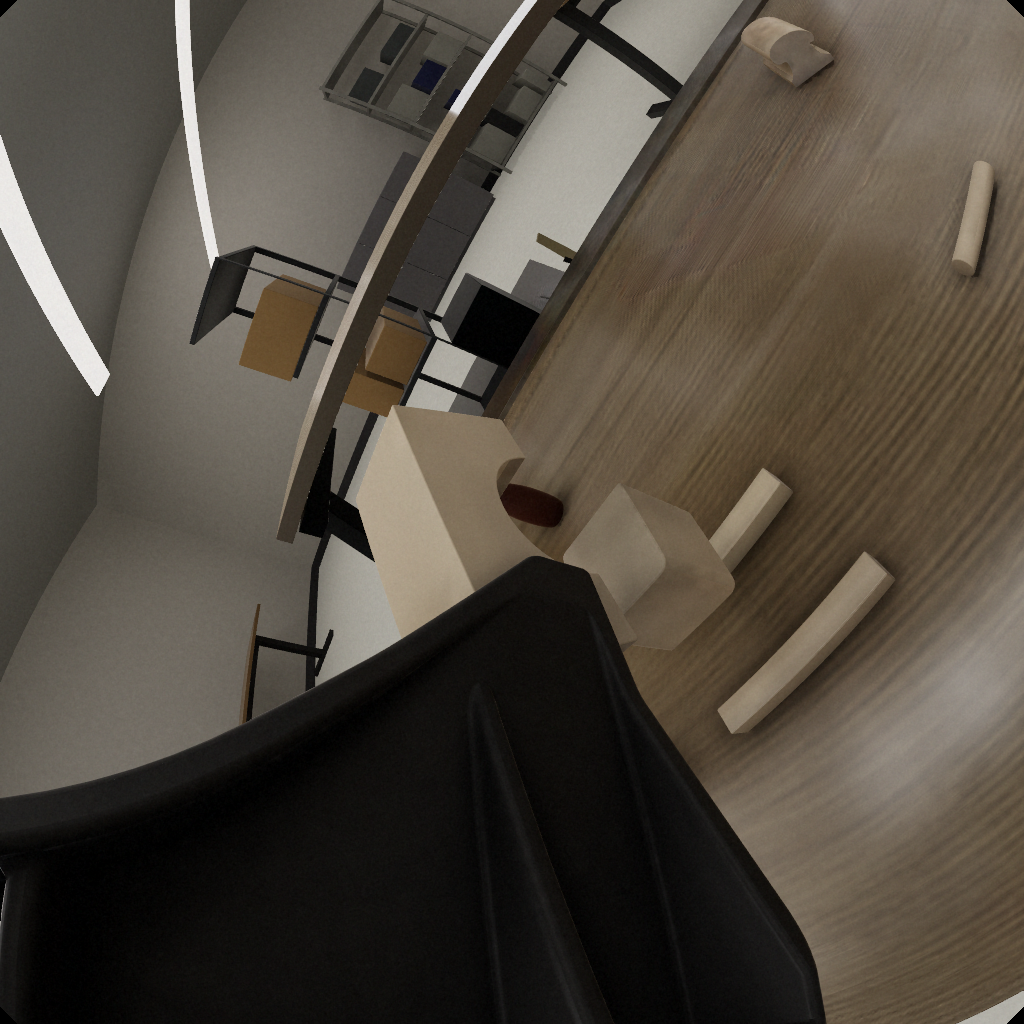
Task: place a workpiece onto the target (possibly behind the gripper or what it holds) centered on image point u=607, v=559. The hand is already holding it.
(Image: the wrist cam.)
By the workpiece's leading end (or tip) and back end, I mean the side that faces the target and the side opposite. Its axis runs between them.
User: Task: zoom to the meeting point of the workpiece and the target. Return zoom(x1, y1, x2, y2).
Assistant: zoom(320, 390, 730, 800)
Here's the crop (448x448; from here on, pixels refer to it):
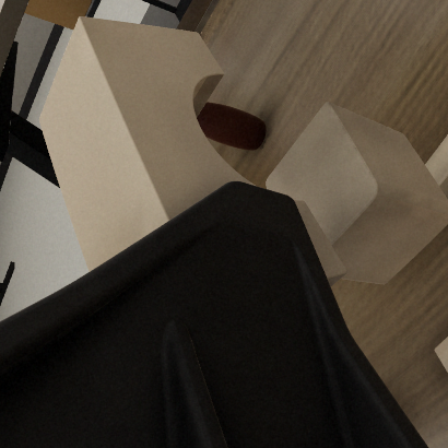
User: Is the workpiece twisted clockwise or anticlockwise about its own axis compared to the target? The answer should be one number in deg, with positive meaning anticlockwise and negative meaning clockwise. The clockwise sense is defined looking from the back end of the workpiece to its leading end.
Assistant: -4.7
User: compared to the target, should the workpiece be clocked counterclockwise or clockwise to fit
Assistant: counterclockwise
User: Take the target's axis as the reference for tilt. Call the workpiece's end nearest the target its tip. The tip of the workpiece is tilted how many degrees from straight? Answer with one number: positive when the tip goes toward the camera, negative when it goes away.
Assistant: -10.4°
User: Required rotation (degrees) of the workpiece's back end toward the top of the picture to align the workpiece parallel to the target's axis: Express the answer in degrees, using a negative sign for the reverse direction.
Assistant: 13.8
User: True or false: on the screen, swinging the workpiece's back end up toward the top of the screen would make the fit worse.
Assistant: False
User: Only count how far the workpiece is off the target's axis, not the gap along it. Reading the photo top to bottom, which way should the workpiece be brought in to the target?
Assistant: Toward the top
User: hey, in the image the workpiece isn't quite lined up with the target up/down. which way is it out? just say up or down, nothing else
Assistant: down
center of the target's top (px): [314, 185]
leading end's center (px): [227, 182]
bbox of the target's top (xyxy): [262, 99, 381, 276]
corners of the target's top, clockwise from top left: [326, 99], [381, 191], [299, 276], [262, 180]
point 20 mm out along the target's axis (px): [243, 165]
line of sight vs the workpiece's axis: 50.2°
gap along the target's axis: 23 mm
